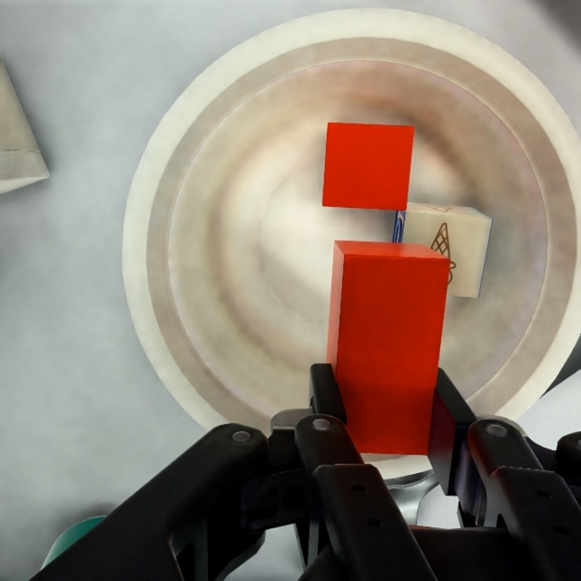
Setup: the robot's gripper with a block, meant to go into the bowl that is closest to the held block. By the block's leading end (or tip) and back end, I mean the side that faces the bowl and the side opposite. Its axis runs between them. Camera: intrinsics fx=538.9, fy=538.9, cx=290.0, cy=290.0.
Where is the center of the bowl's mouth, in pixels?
[362, 269]

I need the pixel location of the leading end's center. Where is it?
[371, 329]

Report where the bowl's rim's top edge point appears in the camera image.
[370, 35]

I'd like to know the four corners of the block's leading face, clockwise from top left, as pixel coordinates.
[334, 239], [423, 243], [405, 411], [322, 408]

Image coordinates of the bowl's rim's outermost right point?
[576, 268]

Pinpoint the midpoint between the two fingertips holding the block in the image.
[372, 390]

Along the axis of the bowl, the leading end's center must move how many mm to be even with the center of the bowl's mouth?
Unclear from nearly end-on: about 0 to 16 mm. A look from the side would settle it.

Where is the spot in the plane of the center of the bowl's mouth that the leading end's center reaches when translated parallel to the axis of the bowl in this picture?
[371, 328]

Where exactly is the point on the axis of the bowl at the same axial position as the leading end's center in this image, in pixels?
[362, 269]

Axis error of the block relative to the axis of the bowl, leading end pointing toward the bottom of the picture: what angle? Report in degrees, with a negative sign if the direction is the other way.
0

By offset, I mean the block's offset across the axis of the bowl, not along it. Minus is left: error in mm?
3.5 mm

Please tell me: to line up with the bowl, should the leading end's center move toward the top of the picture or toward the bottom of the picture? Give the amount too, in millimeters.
up, 20.2 mm

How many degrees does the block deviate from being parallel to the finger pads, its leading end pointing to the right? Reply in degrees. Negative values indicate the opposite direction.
1
